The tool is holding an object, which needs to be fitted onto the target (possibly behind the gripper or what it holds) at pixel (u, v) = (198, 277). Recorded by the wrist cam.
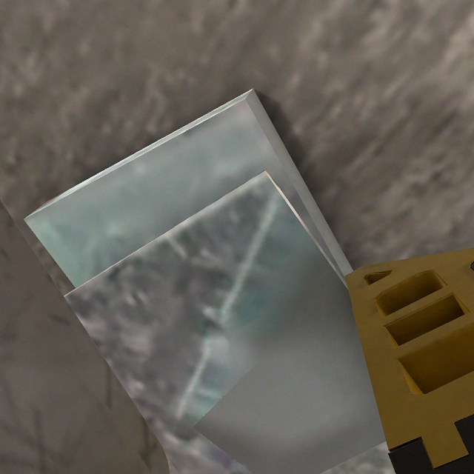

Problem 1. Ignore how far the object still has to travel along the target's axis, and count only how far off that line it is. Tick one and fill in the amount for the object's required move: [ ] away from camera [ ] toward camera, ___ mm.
Toward camera, 10.4 mm

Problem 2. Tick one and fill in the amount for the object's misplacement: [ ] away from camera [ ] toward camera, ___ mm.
Away from camera, 10.4 mm

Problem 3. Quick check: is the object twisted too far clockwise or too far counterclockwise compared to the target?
counterclockwise

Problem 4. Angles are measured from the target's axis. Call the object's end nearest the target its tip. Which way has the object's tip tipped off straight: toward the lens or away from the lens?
Away from the lens, by 7.8°.

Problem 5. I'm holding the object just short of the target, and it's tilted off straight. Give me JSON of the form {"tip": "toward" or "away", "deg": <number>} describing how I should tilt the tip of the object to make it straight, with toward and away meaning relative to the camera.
{"tip": "toward", "deg": 7.8}

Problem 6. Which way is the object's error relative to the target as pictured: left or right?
Right
